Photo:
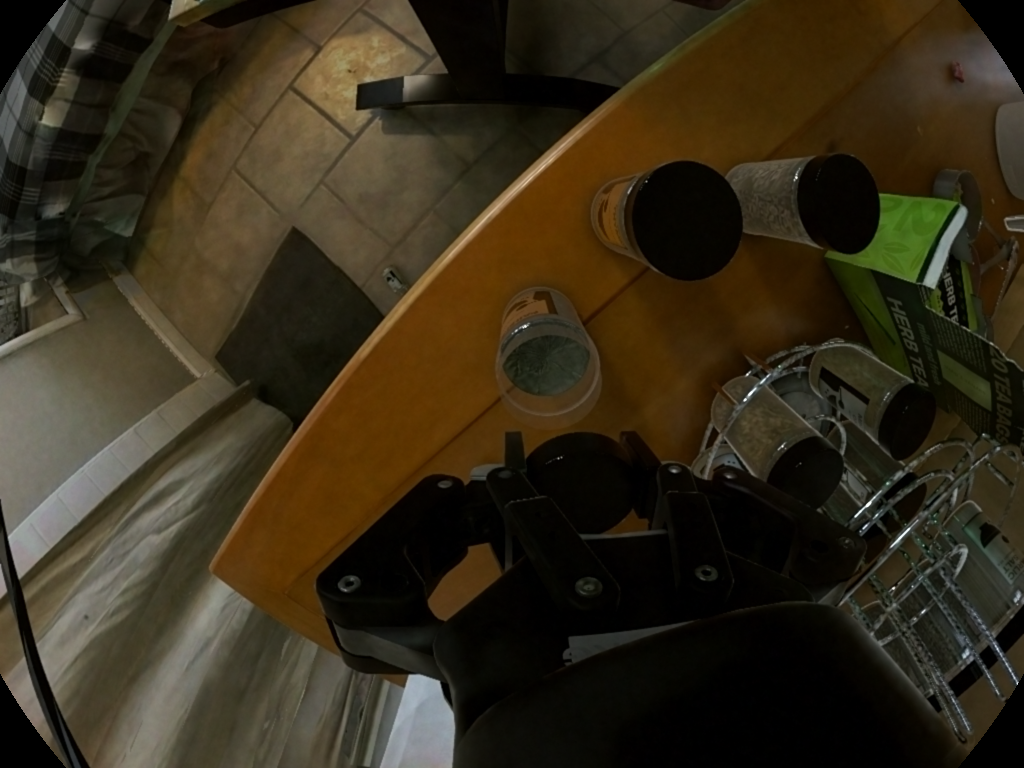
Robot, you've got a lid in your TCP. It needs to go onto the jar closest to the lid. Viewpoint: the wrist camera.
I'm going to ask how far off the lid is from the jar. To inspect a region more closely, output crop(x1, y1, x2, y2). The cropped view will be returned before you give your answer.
crop(450, 320, 750, 620)
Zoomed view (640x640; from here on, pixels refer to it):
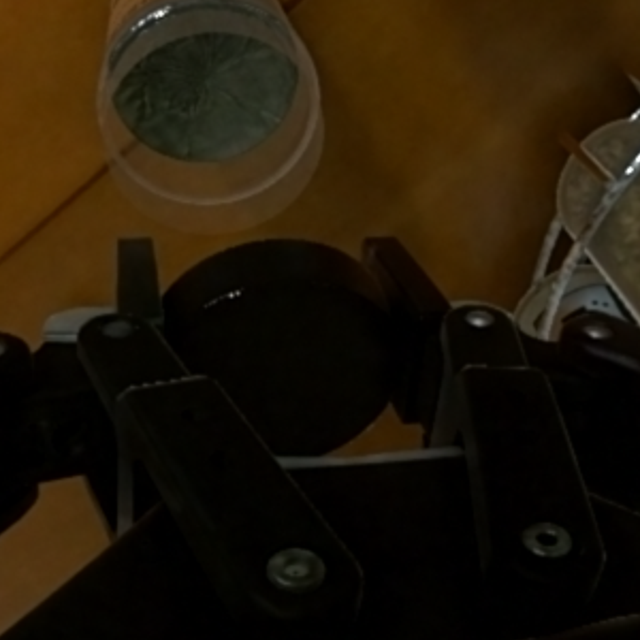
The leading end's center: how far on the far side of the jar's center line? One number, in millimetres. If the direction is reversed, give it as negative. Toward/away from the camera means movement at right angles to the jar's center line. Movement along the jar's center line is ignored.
33.9
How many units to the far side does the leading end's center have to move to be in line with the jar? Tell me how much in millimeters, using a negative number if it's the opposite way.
-33.9
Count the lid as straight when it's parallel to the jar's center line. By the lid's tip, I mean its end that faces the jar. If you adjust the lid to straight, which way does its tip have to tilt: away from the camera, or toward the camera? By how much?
Away from the camera, 3 degrees
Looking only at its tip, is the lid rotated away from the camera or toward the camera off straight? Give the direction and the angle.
Toward the camera, 3°
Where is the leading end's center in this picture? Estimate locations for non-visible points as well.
x=269, y=338
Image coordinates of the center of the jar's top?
x=209, y=108
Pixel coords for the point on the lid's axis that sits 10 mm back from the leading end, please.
x=276, y=375
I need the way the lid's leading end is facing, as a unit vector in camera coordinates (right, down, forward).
[0.00, -0.46, 0.89]
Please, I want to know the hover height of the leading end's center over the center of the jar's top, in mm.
30.3 mm
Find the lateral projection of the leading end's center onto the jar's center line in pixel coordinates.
x=221, y=179
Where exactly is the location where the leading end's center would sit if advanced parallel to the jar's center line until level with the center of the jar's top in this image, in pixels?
x=252, y=251
